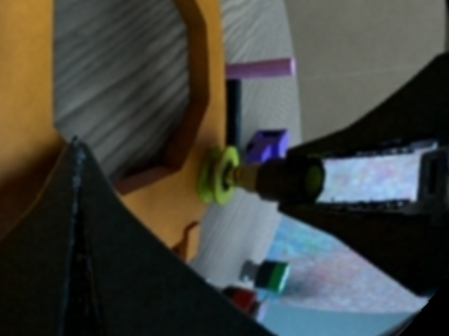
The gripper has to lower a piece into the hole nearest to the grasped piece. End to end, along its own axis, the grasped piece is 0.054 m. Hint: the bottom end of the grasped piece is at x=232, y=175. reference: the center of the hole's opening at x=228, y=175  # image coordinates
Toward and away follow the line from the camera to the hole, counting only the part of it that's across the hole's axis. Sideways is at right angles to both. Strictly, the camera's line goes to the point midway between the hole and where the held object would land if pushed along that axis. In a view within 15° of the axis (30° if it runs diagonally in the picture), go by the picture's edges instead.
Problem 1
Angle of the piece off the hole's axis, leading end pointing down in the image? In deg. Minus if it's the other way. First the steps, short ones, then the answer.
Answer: Leading end at x=232, y=175
50 mm back along its center line: x=306, y=180
If it were straight, that would be at x=323, y=181
The difference has a component of 0.1 px up in the image
At about 2.22 px/mm, that's 0.1 / 2.22 = 0.0 mm
Its back end leans asin(0.0 / 50) = 0° that way
=> 0

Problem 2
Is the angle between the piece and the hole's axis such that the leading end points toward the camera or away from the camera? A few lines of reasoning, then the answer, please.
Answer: If it were straight, the piece would be seen about 71° from end-on
It's seen about 42° from end-on
Its back end leans 71 - 42 = 29° toward the camera, so its leading end points away from the camera
=> Away
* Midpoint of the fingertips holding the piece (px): x=286, y=180
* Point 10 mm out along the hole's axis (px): x=245, y=177
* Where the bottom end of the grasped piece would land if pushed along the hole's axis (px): x=225, y=175
